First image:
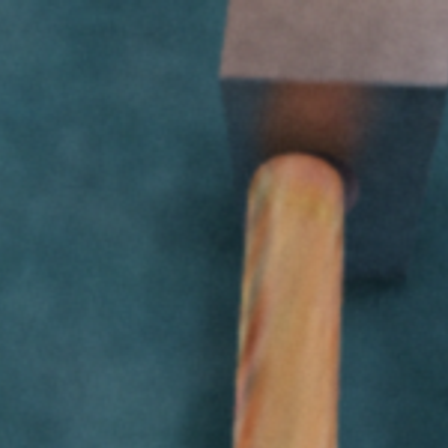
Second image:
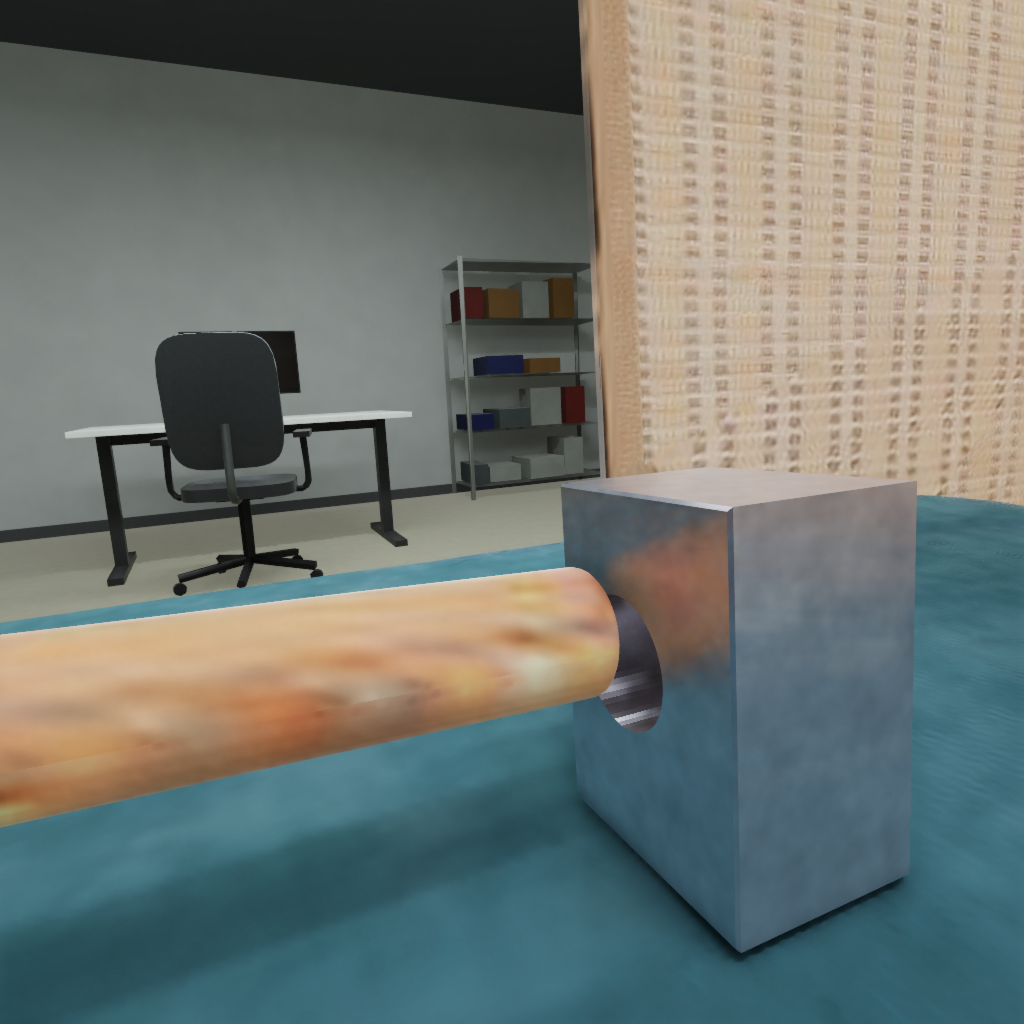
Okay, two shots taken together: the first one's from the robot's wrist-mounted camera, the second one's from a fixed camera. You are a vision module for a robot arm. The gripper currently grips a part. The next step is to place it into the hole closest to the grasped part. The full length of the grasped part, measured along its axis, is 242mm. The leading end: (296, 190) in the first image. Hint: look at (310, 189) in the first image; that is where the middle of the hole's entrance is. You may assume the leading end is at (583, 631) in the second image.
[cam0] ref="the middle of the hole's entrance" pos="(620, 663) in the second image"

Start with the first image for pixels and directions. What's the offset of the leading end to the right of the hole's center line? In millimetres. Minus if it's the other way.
-4.0
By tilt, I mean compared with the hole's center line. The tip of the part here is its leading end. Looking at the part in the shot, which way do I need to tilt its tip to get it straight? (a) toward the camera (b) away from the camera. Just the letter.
a
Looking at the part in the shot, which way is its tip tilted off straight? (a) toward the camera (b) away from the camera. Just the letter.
b
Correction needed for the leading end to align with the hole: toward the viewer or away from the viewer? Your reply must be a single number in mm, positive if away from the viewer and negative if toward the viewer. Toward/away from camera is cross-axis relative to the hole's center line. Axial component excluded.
6.6
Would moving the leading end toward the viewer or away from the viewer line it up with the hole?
Away
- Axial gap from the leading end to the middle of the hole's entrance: 6.1 mm
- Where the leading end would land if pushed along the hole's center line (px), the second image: (610, 625)
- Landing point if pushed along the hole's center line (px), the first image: (298, 170)
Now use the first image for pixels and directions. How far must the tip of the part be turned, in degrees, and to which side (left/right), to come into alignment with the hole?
3 degrees, right
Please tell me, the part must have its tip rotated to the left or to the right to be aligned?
To the right.
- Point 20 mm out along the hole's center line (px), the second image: (530, 684)
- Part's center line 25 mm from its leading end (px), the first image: (293, 269)
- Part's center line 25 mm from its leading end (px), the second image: (469, 650)
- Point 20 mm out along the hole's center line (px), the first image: (303, 252)
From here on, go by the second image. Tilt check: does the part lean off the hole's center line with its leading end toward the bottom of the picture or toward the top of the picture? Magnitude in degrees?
2° down
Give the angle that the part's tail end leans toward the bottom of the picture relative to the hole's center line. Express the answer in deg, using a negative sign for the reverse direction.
-2
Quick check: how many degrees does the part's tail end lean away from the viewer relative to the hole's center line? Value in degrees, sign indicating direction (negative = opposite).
-5
